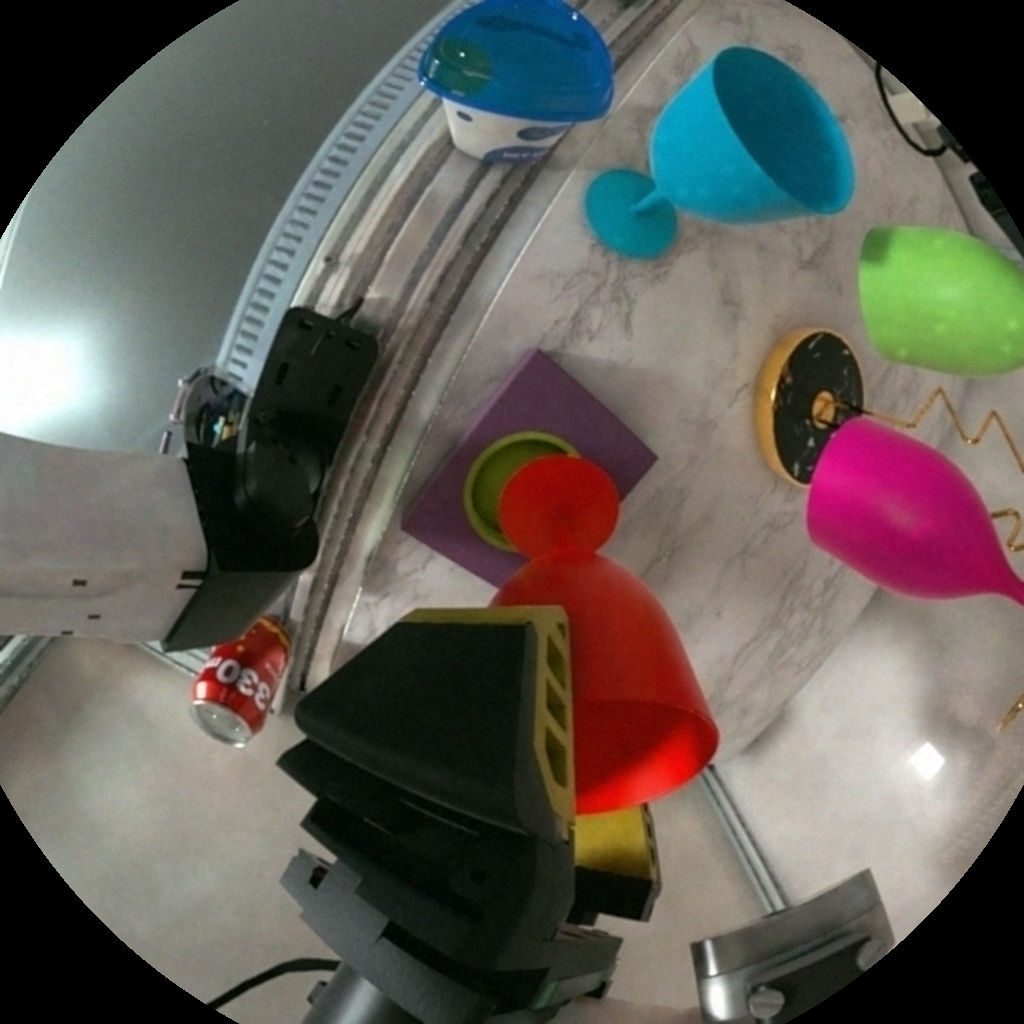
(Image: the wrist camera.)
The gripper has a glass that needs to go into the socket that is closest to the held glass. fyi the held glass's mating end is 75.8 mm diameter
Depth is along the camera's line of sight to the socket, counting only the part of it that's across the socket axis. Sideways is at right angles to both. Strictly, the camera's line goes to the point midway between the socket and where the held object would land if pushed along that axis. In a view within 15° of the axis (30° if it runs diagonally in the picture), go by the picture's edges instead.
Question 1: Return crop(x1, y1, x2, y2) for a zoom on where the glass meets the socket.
crop(400, 390, 900, 890)
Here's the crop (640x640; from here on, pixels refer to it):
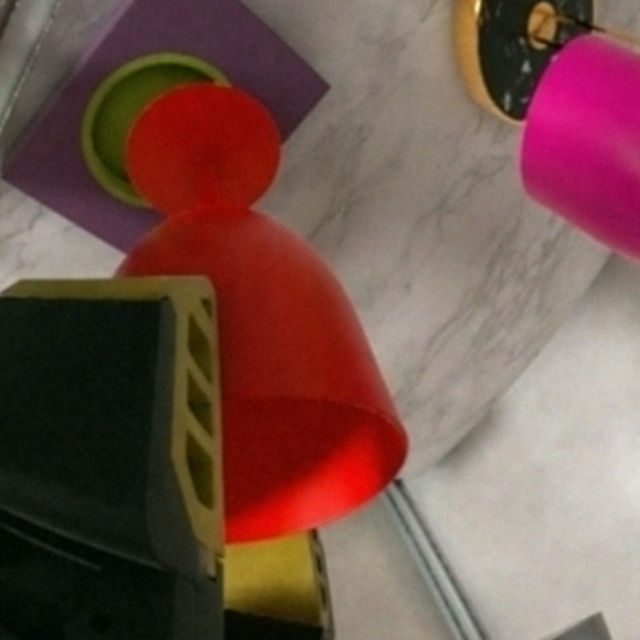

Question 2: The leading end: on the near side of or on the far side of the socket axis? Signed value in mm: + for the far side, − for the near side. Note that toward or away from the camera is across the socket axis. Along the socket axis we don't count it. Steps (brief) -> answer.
Leading end at (204, 156), socket at (165, 135)
Gap along the axis ≈ 27.4 mm
Pushed straight in, it lands at (190, 136)
Its miss has a component of 14.6 px to the far side
Scale that way ≈ 1.72 px/mm
Offset = 14.6 / 1.72 = 8.5 mm
So: +8.5

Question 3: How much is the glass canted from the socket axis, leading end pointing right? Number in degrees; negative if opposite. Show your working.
Leading end at (204, 156)
50 mm back along its center line: (210, 215)
If it were straight, that would be at (235, 205)
The difference has a component of 26.3 px left
At about 2.5 px/mm, that's 26.3 / 2.5 = 10.5 mm
Its rear end leans asin(10.5 / 50) = 12° that way, so its leading end points right
So: +12

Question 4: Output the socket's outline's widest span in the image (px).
147

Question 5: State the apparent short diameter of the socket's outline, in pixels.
135

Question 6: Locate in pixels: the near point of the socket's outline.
(127, 73)

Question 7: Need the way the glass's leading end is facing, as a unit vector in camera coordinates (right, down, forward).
[0.05, -0.47, 0.88]
